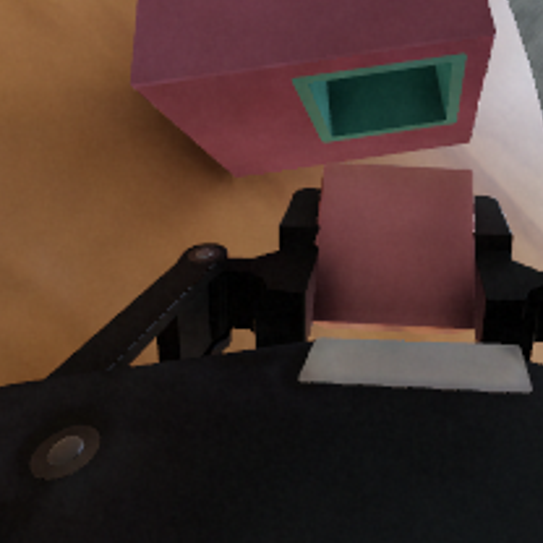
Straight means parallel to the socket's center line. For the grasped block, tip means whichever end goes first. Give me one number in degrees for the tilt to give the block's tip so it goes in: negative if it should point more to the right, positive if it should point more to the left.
+10°
